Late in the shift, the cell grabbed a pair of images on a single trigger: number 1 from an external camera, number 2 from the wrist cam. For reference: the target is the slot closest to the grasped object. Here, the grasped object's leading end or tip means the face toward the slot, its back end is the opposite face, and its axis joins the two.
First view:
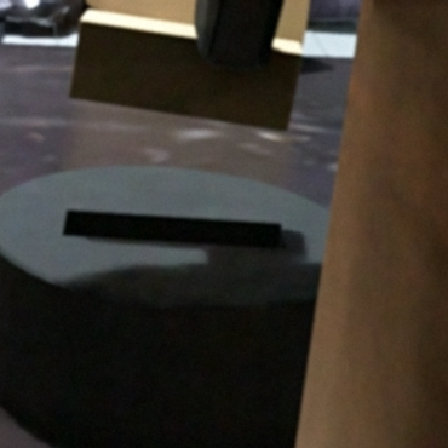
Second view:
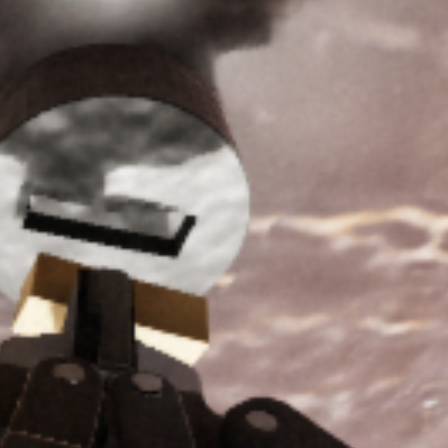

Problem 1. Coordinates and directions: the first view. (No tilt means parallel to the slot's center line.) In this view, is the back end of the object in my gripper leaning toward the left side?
No
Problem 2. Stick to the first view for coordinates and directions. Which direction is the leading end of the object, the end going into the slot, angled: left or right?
left
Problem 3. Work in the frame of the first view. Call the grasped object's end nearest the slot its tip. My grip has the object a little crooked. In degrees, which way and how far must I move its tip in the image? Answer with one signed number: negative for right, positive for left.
-4°
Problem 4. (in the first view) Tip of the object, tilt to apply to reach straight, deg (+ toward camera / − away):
-6°
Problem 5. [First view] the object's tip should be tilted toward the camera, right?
no
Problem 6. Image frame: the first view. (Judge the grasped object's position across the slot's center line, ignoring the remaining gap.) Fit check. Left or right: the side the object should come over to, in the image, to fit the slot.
Right
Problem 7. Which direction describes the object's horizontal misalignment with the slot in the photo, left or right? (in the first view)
Left
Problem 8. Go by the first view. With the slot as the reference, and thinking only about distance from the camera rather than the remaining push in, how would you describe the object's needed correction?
Closer to the camera
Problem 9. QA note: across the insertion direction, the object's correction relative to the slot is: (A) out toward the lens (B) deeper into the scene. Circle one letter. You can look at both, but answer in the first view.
A
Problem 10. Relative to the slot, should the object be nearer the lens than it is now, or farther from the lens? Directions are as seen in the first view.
Nearer
